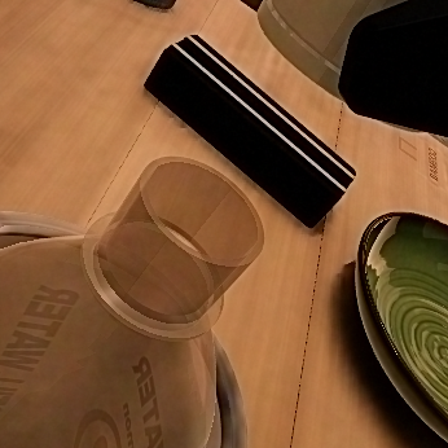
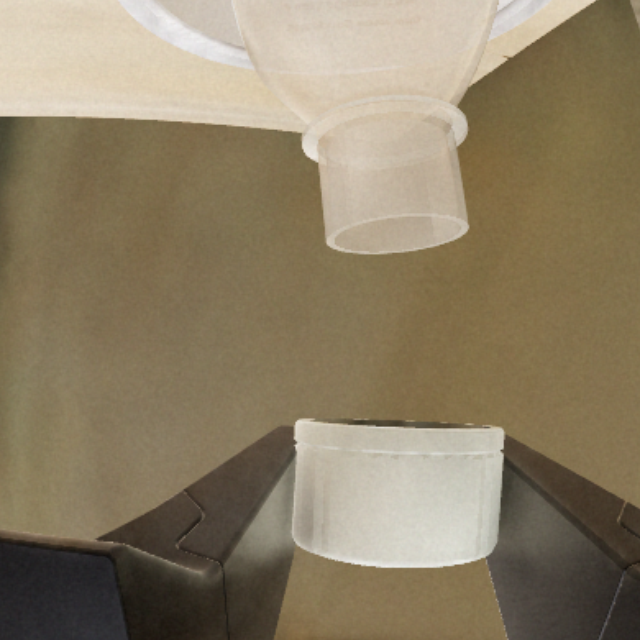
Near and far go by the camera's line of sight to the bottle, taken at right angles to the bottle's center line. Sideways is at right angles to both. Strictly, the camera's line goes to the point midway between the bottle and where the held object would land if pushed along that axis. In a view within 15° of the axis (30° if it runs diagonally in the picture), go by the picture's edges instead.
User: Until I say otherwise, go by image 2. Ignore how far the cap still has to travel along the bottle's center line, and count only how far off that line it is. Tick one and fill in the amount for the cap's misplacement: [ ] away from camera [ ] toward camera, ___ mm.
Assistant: Toward camera, 8.0 mm
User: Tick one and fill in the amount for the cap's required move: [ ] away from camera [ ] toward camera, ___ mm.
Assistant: Away from camera, 8.0 mm
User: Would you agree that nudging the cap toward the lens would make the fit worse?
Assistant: Yes
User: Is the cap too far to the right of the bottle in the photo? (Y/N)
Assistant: N
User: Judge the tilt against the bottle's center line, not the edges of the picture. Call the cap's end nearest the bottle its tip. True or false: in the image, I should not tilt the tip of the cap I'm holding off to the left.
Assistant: False
